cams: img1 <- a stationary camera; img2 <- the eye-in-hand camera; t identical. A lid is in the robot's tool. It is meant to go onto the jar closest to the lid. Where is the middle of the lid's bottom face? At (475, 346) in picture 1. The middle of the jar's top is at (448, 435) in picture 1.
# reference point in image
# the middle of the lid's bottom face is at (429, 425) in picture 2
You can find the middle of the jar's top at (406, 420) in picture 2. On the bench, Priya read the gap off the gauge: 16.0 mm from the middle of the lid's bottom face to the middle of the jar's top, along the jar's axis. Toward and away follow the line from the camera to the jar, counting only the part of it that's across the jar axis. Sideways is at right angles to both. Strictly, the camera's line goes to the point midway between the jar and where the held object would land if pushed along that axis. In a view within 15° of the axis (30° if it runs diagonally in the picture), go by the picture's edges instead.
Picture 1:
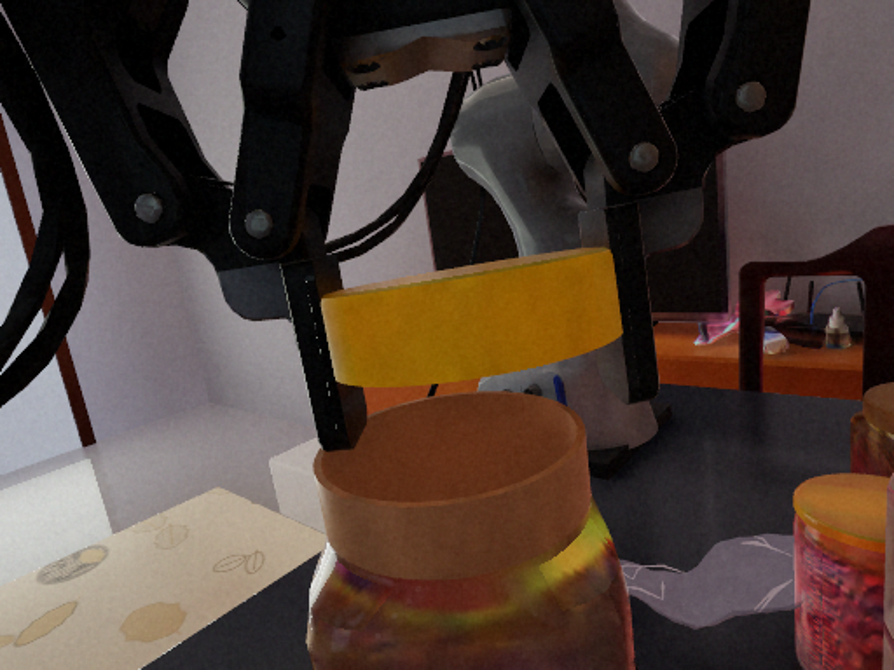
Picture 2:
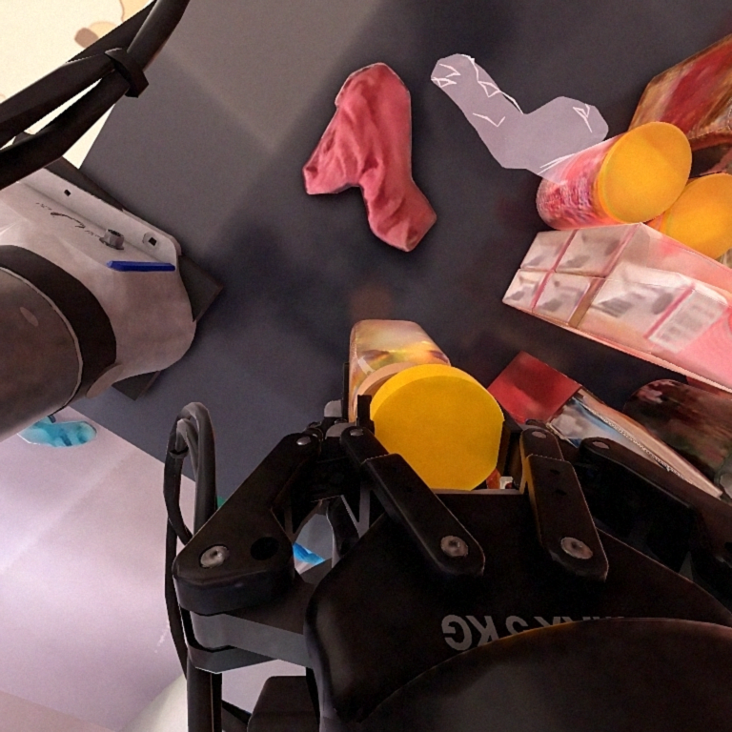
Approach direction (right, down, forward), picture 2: [-0.04, -0.34, 0.94]
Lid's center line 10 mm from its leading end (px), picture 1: (467, 298)
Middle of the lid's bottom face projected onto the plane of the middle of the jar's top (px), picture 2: (422, 409)
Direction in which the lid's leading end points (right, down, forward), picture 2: [-0.01, -0.28, 0.96]
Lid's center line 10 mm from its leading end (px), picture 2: (433, 435)
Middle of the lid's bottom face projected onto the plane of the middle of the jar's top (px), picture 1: (485, 419)
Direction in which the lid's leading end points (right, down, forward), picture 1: [0.17, 0.98, 0.14]
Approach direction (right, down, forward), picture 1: [0.14, 0.97, 0.20]
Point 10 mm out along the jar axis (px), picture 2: (409, 430)

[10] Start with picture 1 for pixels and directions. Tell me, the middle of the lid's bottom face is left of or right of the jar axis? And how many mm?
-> 8 mm right

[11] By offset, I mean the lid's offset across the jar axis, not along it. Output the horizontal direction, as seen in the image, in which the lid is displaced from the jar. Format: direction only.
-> right

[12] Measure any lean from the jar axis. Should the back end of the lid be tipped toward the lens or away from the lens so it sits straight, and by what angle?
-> Toward the lens, 3.7°

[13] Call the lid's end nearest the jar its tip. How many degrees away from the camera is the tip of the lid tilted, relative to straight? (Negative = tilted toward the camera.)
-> -3.7°

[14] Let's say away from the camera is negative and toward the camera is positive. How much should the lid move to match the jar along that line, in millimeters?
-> +6 mm
